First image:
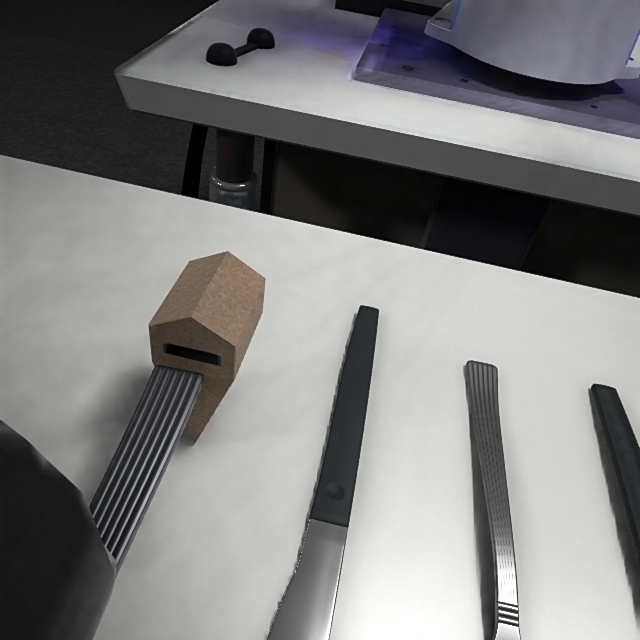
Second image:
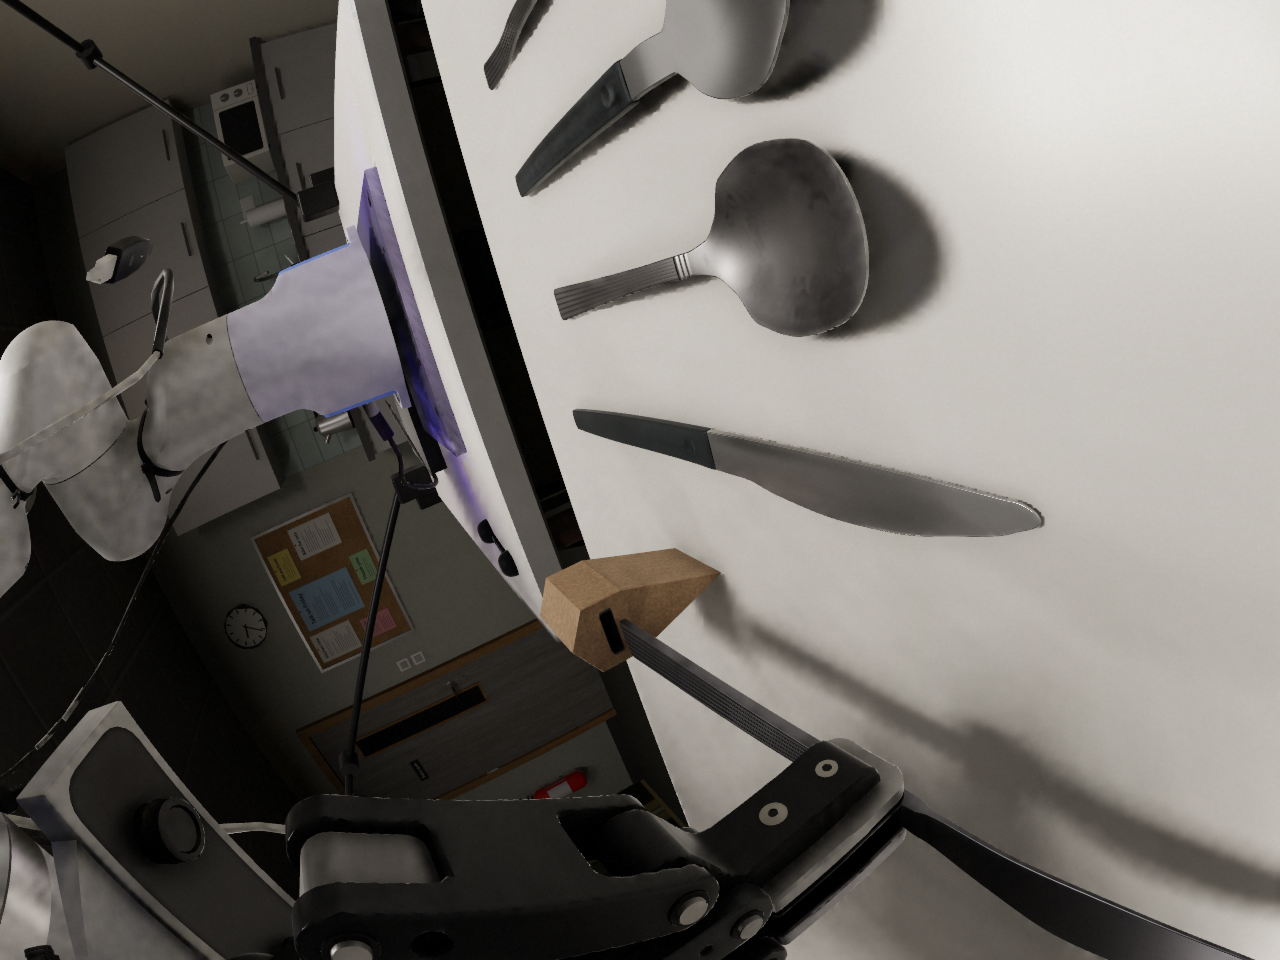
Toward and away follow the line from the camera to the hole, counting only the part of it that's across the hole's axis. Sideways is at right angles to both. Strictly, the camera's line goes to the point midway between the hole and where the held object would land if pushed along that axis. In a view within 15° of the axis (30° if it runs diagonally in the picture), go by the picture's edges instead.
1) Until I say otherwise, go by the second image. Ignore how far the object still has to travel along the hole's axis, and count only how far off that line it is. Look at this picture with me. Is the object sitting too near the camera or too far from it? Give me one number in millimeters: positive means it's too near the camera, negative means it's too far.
-3 mm
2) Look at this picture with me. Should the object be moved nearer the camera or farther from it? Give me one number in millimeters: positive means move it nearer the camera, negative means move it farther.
+3 mm
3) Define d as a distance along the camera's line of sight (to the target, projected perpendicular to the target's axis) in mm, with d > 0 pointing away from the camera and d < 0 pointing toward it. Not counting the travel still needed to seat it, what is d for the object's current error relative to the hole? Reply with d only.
3
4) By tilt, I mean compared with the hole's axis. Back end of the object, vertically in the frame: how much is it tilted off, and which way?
4°, up
